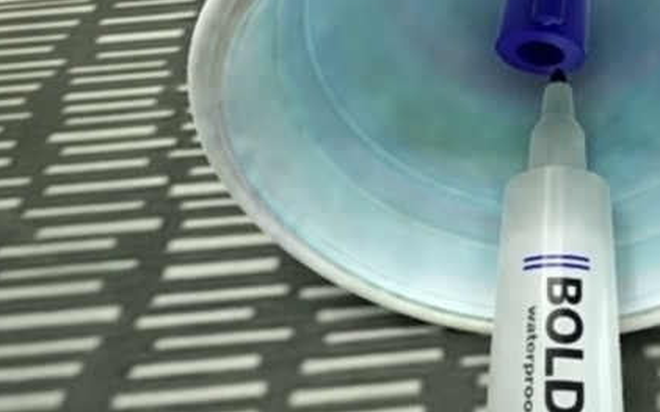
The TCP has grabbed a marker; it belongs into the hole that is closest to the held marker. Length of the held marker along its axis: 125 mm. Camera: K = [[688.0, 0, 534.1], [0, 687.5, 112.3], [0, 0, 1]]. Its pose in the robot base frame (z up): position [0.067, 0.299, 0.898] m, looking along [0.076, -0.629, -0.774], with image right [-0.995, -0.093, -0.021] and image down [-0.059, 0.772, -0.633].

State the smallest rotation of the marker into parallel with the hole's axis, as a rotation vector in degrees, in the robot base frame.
[-10, 0, -4]
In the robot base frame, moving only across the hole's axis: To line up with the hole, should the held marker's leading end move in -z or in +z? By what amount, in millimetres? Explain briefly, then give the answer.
Move right ≈ -4.7 mm, along [-1.00, 0.00, -0.09]
Move away from the camera ≈ 3.6 mm, along [0.09, -0.03, -1.00]
z: -4.7 × -0.09 + 3.6 × -1.0 = -3.2 mm
=> -z, 3.2 mm
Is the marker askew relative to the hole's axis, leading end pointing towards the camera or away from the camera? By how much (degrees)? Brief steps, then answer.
If it were straight, the marker would be seen about 49° from end-on
It's seen about 39° from end-on
Its rear end leans 49 - 39 = 10° towards the camera, so its leading end points away from the camera
=> Away, 10°
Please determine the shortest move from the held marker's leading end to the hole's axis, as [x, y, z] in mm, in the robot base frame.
[5.0, -0.1, -3.2]
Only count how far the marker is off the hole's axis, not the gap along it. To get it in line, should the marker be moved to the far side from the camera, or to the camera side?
To the far side from the camera, 3.6 mm.
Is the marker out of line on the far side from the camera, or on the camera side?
On the camera side, 3.6 mm.
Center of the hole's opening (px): x=540, y=53
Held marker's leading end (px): x=558, y=68
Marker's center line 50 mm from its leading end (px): x=557, y=239
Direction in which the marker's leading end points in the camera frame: [0.03, -0.67, 0.74]
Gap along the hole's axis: 7.4 mm
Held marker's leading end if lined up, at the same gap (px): x=537, y=75
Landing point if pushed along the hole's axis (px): x=560, y=45
